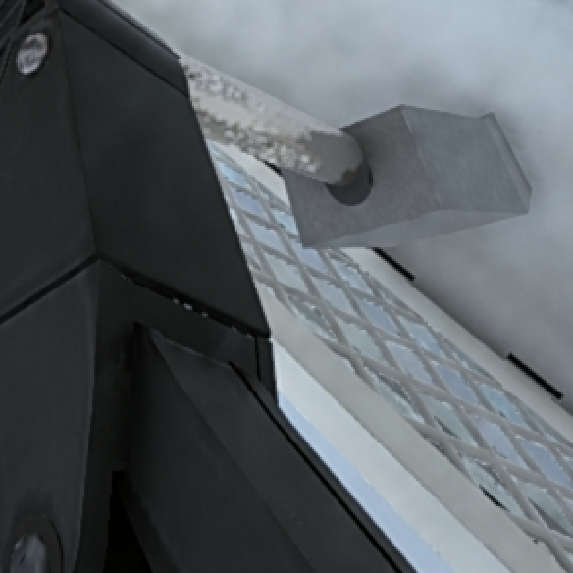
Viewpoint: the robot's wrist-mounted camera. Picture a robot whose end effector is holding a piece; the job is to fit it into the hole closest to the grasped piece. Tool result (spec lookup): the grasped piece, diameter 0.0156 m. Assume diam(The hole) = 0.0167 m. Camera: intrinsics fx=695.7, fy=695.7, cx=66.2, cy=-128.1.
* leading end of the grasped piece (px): (336, 158)
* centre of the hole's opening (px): (346, 175)
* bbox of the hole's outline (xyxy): [322, 145, 372, 206]
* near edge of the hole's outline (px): (372, 177)
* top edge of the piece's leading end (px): (336, 131)
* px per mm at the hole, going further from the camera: 3.0
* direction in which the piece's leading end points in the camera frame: [0.65, 0.43, 0.63]
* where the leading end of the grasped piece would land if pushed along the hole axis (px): (342, 158)
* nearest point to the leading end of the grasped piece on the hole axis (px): (341, 174)
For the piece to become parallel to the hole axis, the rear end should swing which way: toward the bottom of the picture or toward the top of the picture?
down
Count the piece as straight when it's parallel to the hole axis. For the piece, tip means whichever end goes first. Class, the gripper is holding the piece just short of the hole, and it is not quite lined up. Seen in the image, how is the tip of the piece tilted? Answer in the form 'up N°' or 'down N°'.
down 7°
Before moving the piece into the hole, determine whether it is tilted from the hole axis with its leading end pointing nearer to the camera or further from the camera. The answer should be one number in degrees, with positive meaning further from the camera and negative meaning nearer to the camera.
12
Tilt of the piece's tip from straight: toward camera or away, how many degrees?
Away, 12°
